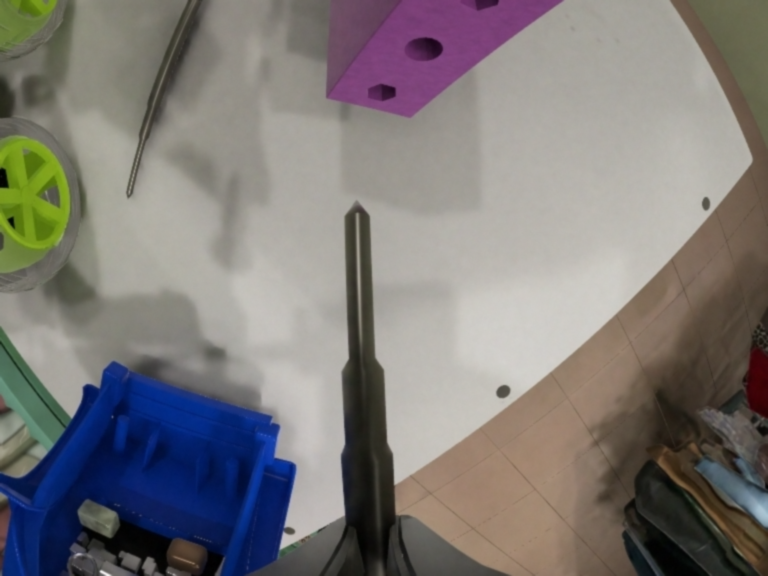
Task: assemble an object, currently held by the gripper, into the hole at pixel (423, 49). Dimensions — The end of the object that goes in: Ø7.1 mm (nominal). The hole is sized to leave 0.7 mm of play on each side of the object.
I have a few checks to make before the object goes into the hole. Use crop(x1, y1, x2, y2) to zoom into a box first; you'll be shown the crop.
crop(200, 0, 660, 460)
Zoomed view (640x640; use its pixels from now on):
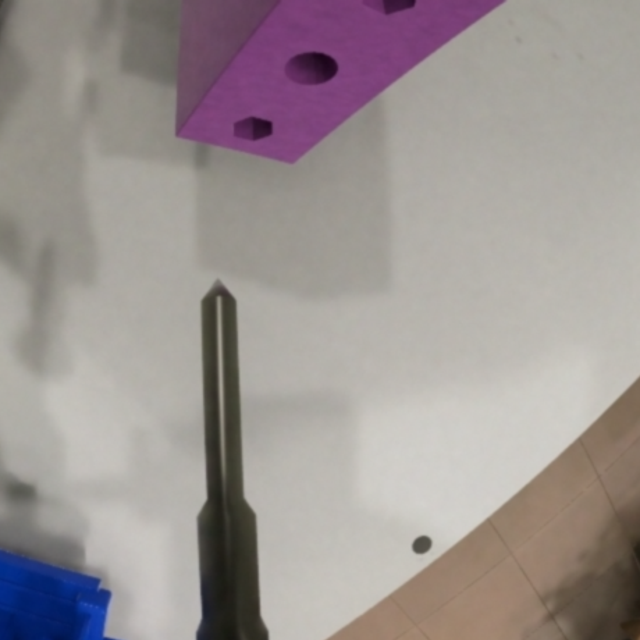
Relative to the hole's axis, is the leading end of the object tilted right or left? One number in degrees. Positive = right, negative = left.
-1
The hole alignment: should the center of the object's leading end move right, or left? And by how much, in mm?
right, 15 mm
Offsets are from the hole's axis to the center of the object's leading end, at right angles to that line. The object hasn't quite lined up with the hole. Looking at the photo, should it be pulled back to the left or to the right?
It should be pulled back to the right.
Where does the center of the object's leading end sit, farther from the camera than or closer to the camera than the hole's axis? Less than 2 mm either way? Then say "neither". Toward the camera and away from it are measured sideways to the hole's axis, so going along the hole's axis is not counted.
closer
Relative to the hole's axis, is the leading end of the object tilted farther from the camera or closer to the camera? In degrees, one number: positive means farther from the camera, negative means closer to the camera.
0
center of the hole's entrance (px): (311, 69)
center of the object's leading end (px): (217, 277)
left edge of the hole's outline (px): (284, 69)
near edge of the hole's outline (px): (312, 51)
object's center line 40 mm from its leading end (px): (230, 600)
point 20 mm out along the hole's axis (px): (321, 171)
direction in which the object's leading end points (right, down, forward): [-0.04, -0.99, 0.10]
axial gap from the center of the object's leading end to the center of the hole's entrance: 38 mm
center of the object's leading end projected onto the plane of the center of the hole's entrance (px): (216, 51)
